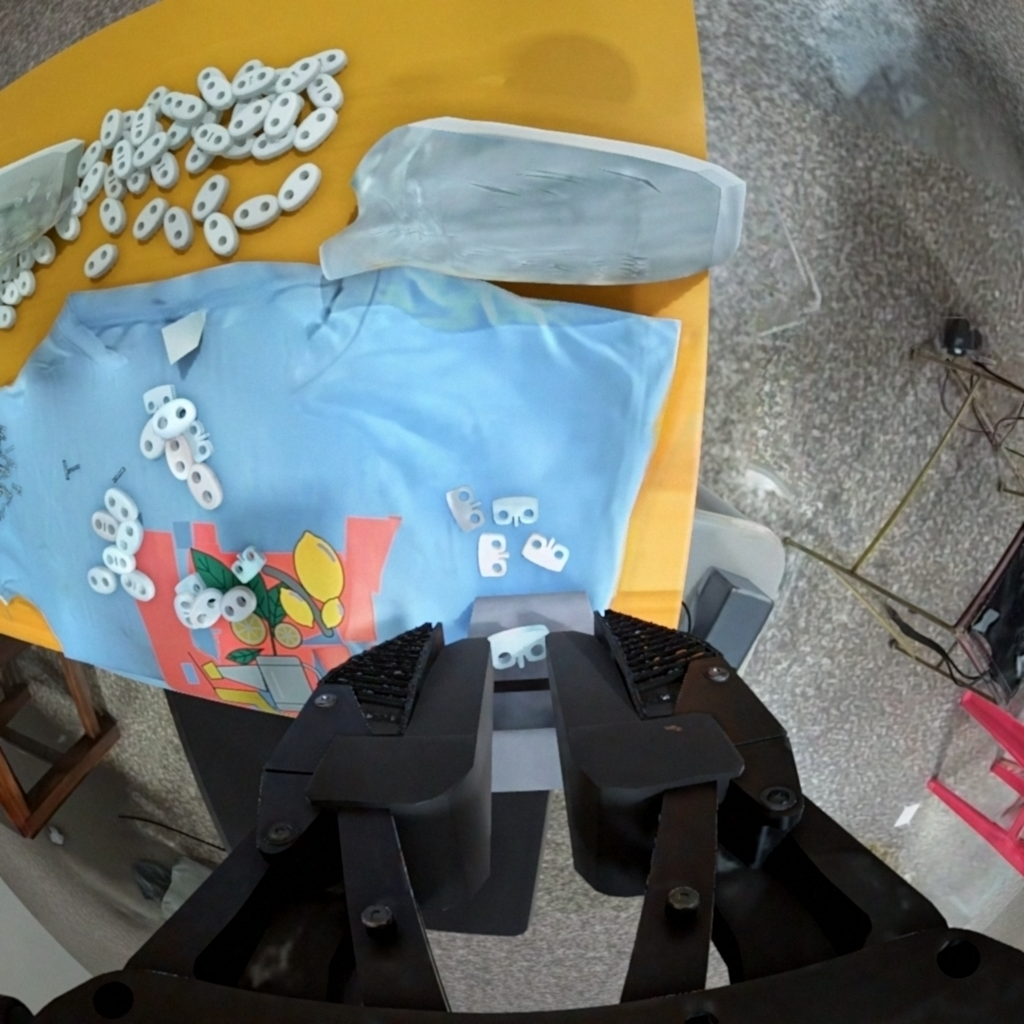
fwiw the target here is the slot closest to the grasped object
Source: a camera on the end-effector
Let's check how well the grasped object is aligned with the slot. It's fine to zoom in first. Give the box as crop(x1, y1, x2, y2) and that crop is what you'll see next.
crop(450, 580, 590, 720)
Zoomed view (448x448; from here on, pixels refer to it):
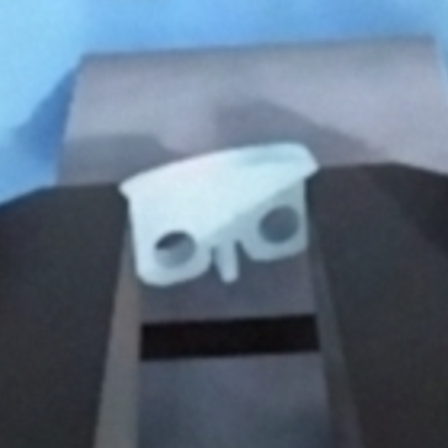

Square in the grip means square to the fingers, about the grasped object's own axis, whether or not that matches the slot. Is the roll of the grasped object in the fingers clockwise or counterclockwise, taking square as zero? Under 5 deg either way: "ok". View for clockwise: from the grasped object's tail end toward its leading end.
Counterclockwise

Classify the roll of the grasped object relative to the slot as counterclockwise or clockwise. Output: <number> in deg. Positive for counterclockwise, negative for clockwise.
17
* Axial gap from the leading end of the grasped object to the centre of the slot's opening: 8 mm
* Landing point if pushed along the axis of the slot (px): [230, 338]
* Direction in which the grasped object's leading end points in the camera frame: [0.07, 0.94, 0.33]

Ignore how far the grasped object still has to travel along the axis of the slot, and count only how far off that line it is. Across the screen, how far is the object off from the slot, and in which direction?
2 mm to the right

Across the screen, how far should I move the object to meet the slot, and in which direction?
2 mm to the left
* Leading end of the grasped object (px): [225, 270]
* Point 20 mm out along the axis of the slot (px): [193, 162]
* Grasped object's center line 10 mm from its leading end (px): [218, 184]
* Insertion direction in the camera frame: [0.08, 0.96, 0.28]
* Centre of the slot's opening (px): [209, 338]
